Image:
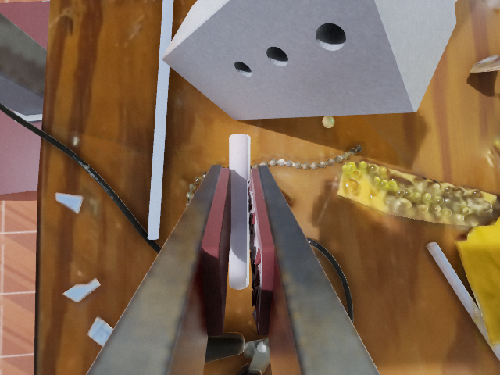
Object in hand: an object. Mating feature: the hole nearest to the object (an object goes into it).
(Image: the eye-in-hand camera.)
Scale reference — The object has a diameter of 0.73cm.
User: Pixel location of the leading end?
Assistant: (239, 135)
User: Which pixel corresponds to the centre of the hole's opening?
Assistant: (277, 56)
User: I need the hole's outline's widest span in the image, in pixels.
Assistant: 25
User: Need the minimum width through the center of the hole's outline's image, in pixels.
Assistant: 16
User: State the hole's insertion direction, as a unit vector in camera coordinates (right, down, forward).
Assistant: [0.45, -0.89, 0.09]
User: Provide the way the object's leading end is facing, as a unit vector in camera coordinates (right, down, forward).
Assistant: [0.01, -1.00, -0.06]
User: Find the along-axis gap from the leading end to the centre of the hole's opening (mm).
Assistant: 35.1
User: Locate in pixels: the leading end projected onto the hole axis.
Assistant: (234, 136)
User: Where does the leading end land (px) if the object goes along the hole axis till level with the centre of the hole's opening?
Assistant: (284, 51)
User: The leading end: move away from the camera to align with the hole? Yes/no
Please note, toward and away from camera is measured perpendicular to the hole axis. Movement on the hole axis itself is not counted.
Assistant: yes
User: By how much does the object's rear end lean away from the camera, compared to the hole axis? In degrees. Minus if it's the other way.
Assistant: 5
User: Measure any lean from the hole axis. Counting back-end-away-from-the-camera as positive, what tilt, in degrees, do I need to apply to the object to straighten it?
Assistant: -5 degrees
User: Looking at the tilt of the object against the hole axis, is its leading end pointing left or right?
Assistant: left
